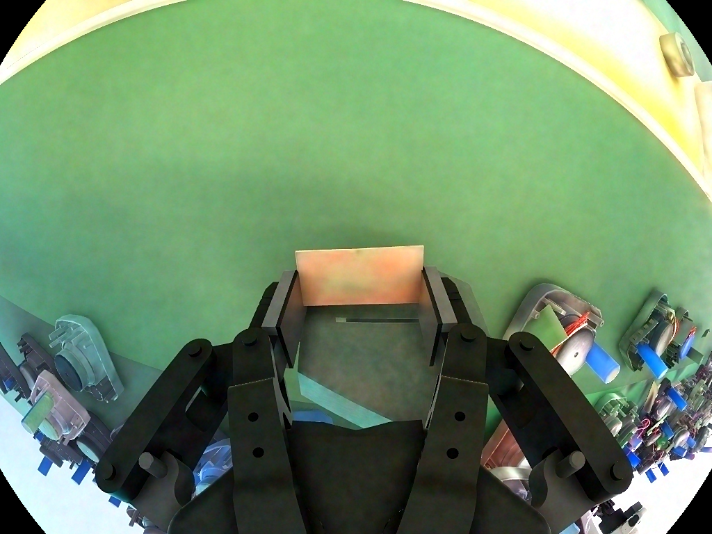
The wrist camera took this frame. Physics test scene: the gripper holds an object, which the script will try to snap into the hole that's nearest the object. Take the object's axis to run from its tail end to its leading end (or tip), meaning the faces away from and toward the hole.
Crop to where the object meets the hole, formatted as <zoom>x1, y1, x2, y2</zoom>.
<zoom>240, 100, 600, 460</zoom>
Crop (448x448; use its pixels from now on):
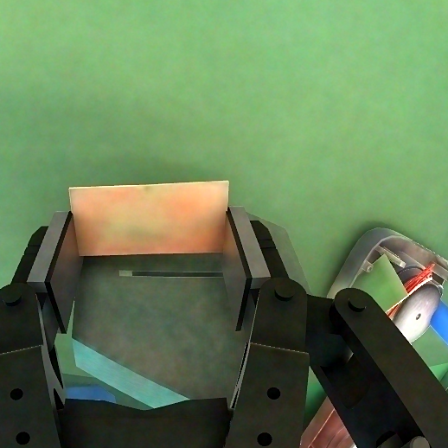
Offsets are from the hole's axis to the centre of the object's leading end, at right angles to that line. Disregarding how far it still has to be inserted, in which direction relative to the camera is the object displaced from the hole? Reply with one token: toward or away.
toward
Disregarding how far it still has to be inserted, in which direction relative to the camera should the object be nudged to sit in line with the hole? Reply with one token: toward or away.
away
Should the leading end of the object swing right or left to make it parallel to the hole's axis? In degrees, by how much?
15° left
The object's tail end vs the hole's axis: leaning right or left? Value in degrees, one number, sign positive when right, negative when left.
-15
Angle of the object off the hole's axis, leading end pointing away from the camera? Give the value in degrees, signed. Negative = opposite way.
-15
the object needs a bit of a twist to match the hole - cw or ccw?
ccw
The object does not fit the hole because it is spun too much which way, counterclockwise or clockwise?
clockwise
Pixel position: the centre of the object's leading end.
(150, 254)
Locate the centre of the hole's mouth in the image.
(201, 274)
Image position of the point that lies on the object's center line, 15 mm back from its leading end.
(146, 215)
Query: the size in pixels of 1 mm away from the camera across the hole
2.0
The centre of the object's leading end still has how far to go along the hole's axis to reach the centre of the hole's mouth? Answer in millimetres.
12 mm
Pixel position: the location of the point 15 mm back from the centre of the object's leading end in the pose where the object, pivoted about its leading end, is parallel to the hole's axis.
(155, 224)
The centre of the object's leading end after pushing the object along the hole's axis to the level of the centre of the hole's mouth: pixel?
(146, 274)
